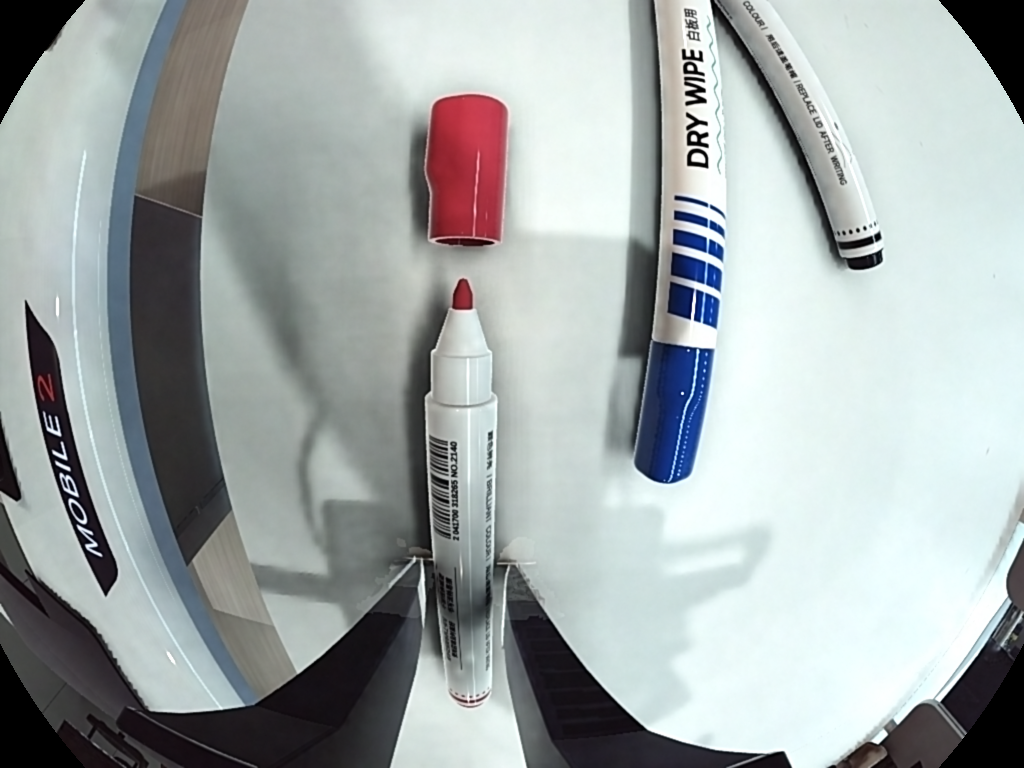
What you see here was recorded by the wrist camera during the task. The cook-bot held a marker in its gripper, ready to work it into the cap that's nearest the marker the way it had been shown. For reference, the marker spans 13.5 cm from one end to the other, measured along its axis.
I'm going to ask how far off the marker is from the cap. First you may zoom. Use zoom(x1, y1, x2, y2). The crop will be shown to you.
zoom(340, 170, 620, 450)
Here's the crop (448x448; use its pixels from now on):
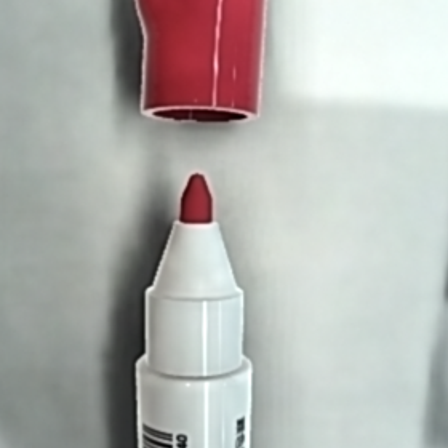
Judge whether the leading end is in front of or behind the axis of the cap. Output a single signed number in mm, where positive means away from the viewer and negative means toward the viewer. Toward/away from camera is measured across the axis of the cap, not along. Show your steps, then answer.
Leading end at (197, 173), cap at (200, 115)
Gap along the axis ≈ 7.7 mm
Pushed straight in, it lands at (200, 110)
Its miss has a component of 5.1 px toward the viewer
Scale that way ≈ 1.07 px/mm
Offset = 5.1 / 1.07 = 4.8 mm
So: -4.8
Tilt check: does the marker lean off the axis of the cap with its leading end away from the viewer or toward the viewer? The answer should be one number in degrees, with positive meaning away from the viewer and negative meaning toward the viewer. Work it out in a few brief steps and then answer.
Leading end at (197, 173)
30 mm back along its center line: (193, 408)
If it were straight, that would be at (190, 412)
The difference has a component of 3.5 px away from the viewer
At about 2.55 px/mm, that's 3.5 / 2.55 = 1.4 mm
Its rear end leans asin(1.4 / 30) = 3° that way, so its leading end points toward the viewer
So: -3
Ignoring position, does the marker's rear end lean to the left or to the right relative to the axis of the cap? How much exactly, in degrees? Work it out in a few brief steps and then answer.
Leading end at (197, 173)
30 mm back along its center line: (193, 408)
If it were straight, that would be at (190, 412)
The difference has a component of 2.8 px to the right
At about 7.74 px/mm, that's 2.8 / 7.74 = 0.4 mm
Its rear end leans asin(0.4 / 30) = 1° that way, so its leading end points to the left
So: right, 1 degree
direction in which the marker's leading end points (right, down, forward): [0.04, -0.96, -0.27]
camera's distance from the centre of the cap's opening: 8.2 cm
